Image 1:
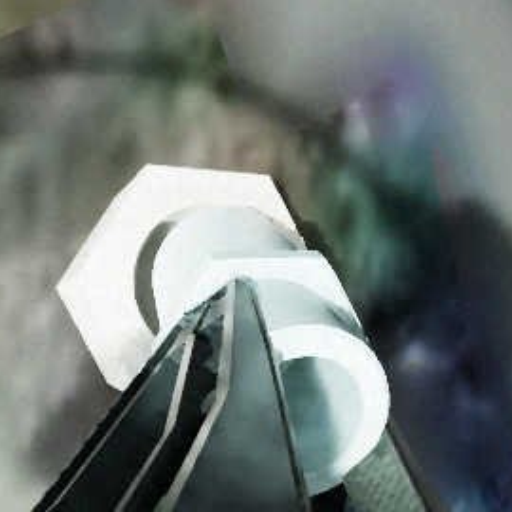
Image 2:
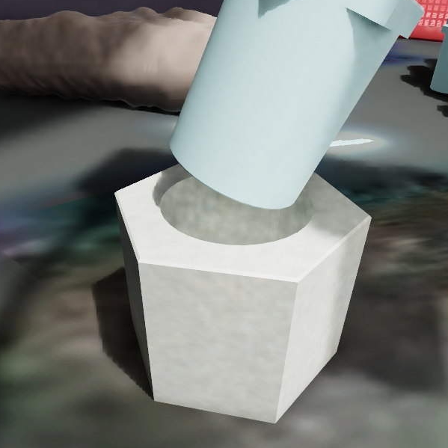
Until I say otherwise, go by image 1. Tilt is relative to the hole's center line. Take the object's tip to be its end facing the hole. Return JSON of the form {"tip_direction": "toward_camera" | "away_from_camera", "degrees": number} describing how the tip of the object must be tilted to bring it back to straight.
{"tip_direction": "toward_camera", "degrees": 13}
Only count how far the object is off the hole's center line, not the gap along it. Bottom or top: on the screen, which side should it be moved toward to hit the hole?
bottom
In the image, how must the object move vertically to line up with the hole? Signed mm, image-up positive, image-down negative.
-0.7 mm
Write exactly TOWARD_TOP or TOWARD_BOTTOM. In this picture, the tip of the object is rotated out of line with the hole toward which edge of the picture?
TOWARD_TOP
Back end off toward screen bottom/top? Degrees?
Toward screen bottom, 19°
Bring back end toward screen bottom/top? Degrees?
Toward screen top, 19°
